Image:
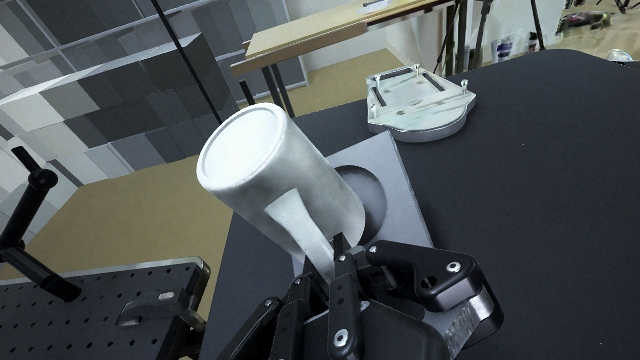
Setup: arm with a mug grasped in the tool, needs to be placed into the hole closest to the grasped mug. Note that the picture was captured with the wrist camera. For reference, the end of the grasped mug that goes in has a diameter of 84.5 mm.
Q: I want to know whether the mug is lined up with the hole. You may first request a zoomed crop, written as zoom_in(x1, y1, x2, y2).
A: zoom_in(200, 100, 460, 360)
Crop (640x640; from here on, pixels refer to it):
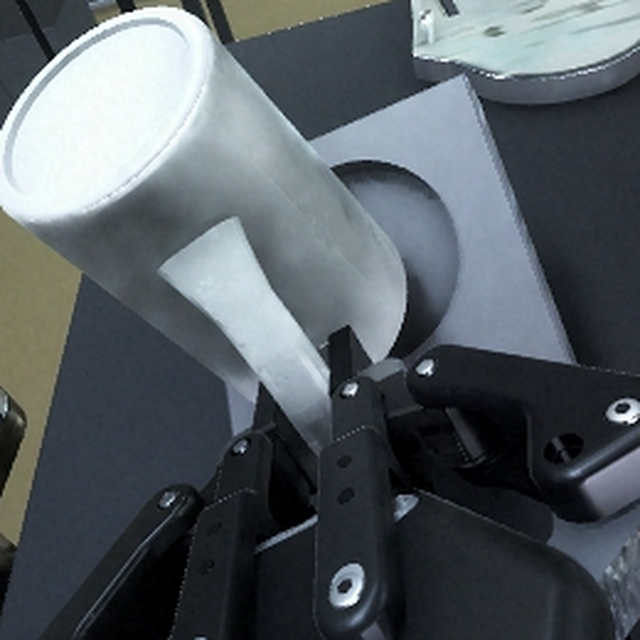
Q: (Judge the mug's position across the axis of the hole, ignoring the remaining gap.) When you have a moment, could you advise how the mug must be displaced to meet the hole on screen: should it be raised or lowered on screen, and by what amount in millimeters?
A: Raised, 23.1 mm
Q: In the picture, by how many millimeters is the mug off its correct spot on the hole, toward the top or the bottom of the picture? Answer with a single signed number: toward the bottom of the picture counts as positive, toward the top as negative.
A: +23.1 mm
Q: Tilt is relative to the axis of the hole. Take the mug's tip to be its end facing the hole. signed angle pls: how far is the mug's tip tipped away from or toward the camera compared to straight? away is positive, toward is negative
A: -6°
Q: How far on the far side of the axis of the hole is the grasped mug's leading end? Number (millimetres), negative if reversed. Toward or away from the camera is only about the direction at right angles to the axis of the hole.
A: 5.1
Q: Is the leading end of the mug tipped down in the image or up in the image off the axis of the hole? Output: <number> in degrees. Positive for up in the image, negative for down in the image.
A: -12
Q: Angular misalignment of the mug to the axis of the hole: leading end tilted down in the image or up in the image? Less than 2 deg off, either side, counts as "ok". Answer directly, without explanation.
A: Down
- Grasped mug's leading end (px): (305, 303)
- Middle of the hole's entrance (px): (351, 261)
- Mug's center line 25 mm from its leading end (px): (276, 275)
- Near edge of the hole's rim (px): (449, 306)
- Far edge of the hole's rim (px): (270, 224)
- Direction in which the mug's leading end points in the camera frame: [0.44, 0.52, 0.73]
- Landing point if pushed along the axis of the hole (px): (316, 308)
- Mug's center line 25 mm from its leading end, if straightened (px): (274, 291)
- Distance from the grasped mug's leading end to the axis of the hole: 23.7 mm
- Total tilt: 13 deg
